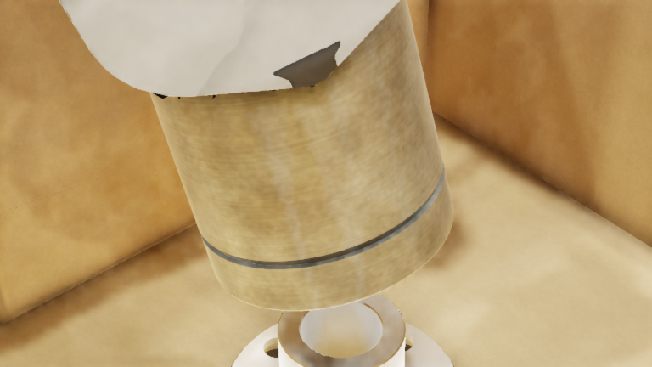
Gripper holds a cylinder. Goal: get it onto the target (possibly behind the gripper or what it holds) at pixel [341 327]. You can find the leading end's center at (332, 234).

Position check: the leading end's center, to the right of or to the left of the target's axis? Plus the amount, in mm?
Left, 1.6 mm
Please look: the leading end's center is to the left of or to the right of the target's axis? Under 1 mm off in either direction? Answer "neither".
Left
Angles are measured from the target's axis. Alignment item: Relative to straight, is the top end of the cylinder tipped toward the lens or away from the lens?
The top end is tipped 6.1° away from the lens.
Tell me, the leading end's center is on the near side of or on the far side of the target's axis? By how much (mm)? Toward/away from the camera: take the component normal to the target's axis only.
Near side, 0.3 mm
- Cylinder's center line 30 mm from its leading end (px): (296, 109)
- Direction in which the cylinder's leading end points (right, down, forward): [0.24, 0.83, 0.51]
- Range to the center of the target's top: 26.9 cm
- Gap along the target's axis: 27.1 mm
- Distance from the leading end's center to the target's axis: 1.6 mm
